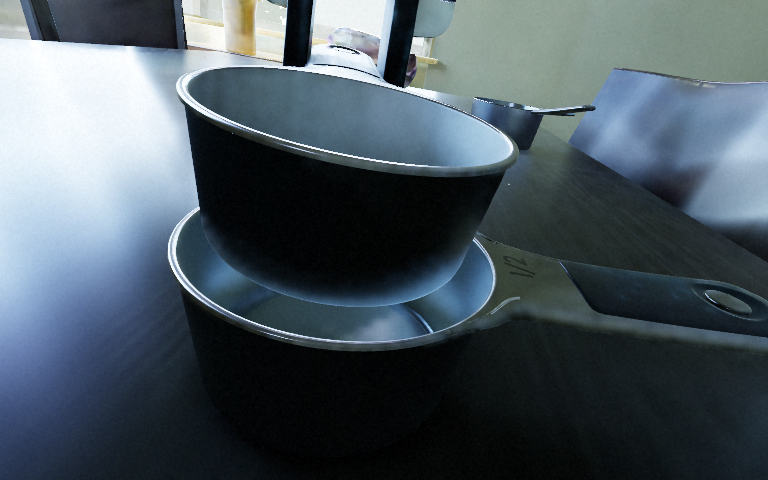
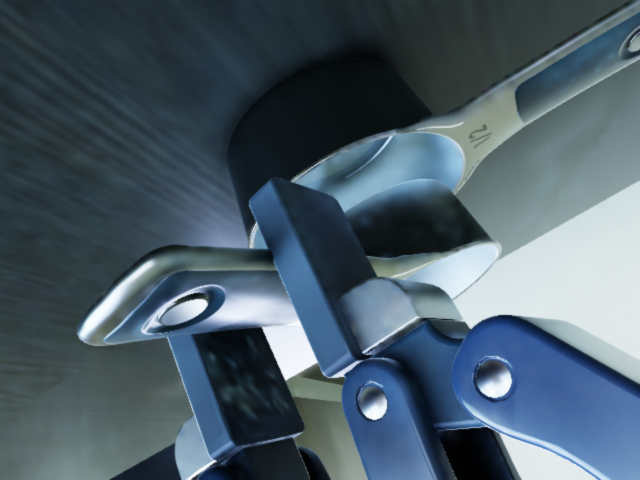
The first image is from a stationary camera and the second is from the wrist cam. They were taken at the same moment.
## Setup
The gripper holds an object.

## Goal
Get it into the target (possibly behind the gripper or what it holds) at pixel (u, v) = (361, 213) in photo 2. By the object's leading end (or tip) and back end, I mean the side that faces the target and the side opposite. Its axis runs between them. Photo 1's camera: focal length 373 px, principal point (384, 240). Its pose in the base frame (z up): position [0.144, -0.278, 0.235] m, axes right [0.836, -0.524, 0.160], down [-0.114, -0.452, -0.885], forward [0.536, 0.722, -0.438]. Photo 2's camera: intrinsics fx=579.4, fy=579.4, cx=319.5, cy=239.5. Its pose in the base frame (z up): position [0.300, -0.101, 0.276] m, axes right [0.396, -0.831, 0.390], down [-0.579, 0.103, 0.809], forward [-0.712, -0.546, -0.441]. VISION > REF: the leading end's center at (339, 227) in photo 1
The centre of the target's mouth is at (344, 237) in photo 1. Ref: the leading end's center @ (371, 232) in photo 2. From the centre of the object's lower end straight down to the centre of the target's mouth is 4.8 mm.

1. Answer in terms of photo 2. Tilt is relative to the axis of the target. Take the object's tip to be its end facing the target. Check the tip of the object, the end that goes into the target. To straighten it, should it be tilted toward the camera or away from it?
Away from it

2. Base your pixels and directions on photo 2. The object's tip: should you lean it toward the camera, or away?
away

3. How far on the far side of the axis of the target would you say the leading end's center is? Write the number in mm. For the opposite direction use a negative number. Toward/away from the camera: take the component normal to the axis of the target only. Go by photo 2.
+5

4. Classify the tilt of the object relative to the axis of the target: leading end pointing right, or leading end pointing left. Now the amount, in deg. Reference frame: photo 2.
4 deg left

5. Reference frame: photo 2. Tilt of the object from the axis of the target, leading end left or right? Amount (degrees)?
4 deg left
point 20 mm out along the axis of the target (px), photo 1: (355, 153)
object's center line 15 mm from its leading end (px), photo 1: (350, 161)
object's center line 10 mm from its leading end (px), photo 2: (387, 258)
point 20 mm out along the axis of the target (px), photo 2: (389, 267)
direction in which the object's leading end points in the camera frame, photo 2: [-0.46, -0.80, 0.39]
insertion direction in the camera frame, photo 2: [-0.39, -0.81, 0.44]
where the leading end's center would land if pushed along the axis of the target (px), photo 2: (365, 220)
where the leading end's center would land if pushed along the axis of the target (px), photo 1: (337, 246)
